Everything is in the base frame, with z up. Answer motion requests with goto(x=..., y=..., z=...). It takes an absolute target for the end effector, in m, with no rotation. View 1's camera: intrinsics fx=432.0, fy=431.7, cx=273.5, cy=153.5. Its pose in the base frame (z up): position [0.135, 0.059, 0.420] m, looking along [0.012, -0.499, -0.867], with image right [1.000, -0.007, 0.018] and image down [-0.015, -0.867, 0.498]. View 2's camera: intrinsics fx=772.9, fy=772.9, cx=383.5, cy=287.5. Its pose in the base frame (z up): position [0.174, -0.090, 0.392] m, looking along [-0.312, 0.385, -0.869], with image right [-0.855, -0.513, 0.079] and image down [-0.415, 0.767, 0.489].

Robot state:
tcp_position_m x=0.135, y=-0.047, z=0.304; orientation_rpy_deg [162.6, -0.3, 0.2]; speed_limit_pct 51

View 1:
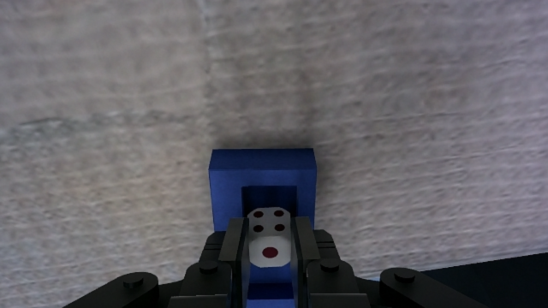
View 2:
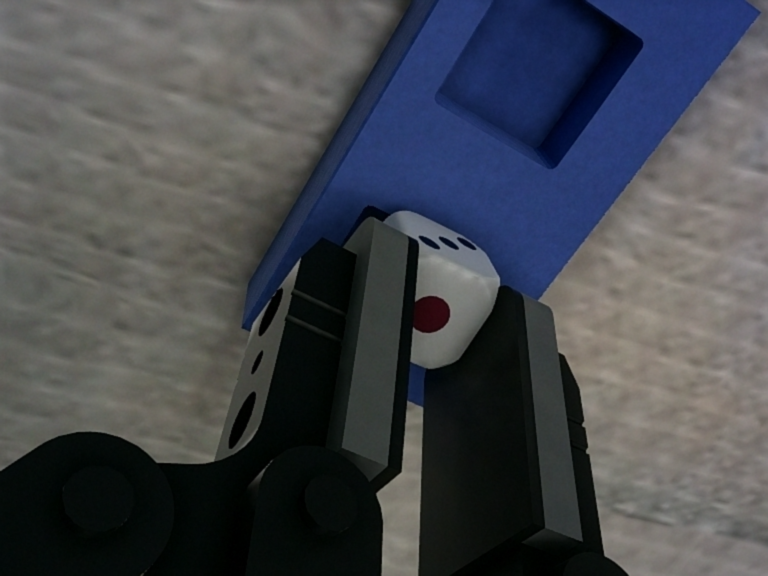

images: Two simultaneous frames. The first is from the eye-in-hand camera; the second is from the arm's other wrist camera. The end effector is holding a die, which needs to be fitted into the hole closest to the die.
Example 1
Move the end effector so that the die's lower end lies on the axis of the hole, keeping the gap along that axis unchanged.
goto(x=0.135, y=-0.041, z=0.304)
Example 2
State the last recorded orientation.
[162.6, -0.3, 0.2]
